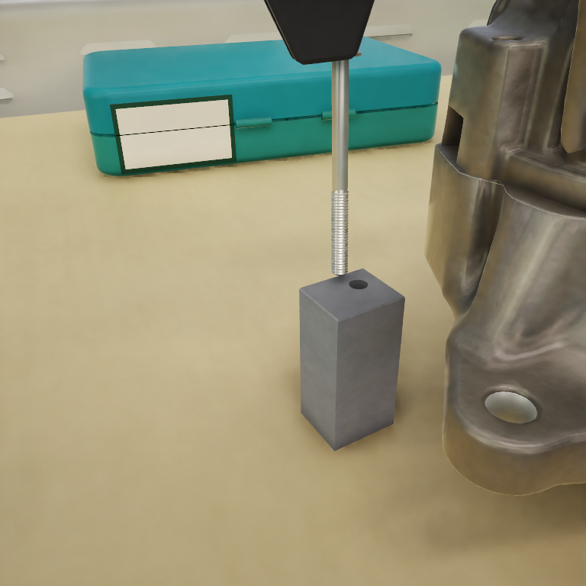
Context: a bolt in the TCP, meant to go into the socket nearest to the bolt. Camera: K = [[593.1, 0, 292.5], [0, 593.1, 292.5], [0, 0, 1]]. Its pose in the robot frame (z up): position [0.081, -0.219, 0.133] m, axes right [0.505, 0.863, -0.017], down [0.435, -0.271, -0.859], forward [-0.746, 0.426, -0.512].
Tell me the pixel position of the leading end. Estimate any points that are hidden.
[339, 273]

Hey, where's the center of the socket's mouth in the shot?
[358, 284]

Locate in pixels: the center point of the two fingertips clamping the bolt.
[323, 60]

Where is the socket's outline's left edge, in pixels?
[348, 284]

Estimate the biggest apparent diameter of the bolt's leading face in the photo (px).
17 px

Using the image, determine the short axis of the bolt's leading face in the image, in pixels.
6 px

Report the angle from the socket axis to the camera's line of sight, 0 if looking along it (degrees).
60.1 degrees

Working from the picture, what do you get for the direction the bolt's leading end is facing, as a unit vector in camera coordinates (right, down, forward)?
[0.03, 0.91, 0.42]

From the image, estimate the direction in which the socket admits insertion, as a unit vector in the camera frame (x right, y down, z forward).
[0.02, 0.86, 0.51]

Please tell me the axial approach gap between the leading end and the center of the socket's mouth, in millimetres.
2.2 mm

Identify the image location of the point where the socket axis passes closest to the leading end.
[358, 277]

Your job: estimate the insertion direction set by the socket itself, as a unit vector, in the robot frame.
[0.00, 0.00, -1.00]

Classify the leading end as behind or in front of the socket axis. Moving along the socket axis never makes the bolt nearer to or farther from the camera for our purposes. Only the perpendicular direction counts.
Behind

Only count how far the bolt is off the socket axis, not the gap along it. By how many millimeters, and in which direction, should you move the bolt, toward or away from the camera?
2.0 mm toward the camera

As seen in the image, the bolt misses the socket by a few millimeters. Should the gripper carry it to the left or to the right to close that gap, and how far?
To the right, 5.5 mm

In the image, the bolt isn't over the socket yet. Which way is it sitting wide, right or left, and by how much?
Left, 5.5 mm

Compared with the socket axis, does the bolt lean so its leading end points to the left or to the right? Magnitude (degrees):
Right, 1.3 degrees

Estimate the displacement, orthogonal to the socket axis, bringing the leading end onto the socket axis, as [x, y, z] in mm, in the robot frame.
[4.9, 3.3, 0.0]

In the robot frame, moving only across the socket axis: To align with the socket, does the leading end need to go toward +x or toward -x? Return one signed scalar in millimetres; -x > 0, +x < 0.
-4.9

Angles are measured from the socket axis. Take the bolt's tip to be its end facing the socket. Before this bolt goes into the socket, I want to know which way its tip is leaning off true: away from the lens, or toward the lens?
Toward the lens

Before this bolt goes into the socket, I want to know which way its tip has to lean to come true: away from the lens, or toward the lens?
Away from the lens

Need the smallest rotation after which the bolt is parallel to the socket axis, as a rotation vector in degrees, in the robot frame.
[2, 6, 0]
